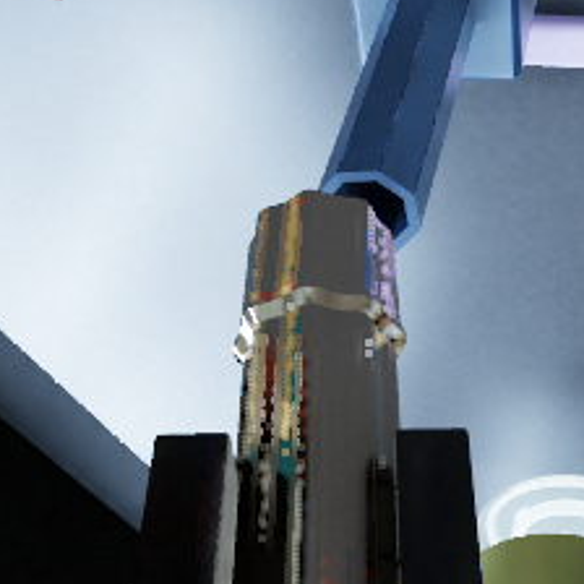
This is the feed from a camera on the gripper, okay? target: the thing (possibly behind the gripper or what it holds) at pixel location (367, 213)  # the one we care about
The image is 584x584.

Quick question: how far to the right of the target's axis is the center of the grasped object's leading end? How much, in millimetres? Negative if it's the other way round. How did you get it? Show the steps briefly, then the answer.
Leading end at (320, 244), target at (367, 213)
Gap along the axis ≈ 9.7 mm
Pushed straight on, it lands at (338, 193)
Its miss has a component of 33.9 px to the left
Scale that way ≈ 8.21 px/mm
Offset = 33.9 / 8.21 = 4.1 mm
Answer: -4.1
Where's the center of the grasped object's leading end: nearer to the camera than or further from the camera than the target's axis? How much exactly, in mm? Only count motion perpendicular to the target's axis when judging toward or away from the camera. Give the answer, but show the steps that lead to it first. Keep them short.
Leading end at (320, 244), target at (367, 213)
Gap along the axis ≈ 9.7 mm
Pushed straight on, it lands at (338, 193)
Its miss has a component of 9.8 px nearer to the camera
Scale that way ≈ 6.37 px/mm
Offset = 9.8 / 6.37 = 1.5 mm
Answer: nearer, 1.5 mm
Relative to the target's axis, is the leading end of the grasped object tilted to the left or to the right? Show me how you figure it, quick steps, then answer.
Leading end at (320, 244)
30 mm back along its center line: (317, 452)
If it were straight, that would be at (252, 436)
The difference has a component of 66.9 px to the right
At about 10.04 px/mm, that's 66.9 / 10.04 = 6.7 mm
Its back end leans asin(6.7 / 30) = 13° that way, so its leading end points to the left
Answer: left
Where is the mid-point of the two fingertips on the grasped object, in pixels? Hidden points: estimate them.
(319, 493)
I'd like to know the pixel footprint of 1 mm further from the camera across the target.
6.3
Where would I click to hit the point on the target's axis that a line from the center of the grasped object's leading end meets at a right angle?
(350, 265)
